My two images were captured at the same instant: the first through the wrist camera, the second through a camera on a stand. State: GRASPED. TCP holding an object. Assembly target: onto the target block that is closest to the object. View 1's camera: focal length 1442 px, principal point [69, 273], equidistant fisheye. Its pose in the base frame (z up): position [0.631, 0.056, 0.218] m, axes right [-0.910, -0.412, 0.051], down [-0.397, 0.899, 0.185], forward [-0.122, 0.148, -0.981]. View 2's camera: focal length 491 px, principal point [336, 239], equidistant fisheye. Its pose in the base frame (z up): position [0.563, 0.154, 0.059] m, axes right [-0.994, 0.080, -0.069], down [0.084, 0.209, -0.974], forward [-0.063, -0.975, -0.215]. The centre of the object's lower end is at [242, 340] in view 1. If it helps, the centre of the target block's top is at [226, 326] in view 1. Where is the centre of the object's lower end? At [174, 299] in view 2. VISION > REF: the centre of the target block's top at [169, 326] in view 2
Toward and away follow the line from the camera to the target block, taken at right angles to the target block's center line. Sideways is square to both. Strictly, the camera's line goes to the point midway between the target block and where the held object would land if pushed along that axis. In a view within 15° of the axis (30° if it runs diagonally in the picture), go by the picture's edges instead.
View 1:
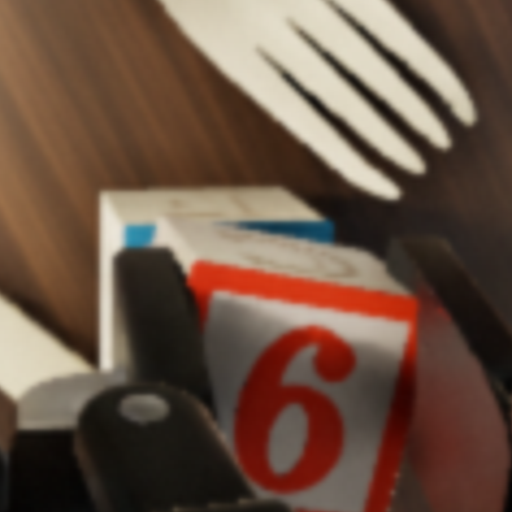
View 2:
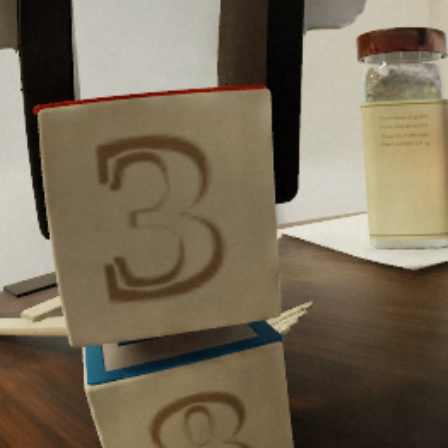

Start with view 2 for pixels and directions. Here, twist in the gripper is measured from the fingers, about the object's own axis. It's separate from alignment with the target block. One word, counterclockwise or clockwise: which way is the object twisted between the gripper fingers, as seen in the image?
clockwise
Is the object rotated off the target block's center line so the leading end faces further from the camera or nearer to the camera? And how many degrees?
further, 1°
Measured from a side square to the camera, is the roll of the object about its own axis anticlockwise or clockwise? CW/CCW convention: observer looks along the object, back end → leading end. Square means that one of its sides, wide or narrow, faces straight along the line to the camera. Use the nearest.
clockwise
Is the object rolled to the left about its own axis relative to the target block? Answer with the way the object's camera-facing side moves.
yes
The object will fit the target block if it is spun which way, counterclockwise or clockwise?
counterclockwise
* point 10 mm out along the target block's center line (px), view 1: [238, 343]
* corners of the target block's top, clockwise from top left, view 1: [116, 224], [334, 220], [329, 422], [118, 430]
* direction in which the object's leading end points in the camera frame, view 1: [-0.05, -0.20, 0.98]
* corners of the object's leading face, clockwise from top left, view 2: [99, 284], [249, 263], [283, 318], [70, 351]
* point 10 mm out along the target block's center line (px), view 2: [158, 266]
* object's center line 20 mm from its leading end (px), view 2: [156, 170]
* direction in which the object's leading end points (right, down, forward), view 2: [0.06, 0.97, 0.23]
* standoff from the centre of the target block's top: 0.5 cm
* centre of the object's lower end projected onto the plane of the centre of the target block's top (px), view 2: [179, 326]
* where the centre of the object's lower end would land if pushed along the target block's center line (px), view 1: [236, 333]
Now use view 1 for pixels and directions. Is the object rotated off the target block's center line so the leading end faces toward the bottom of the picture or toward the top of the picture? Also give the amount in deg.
up, 1°
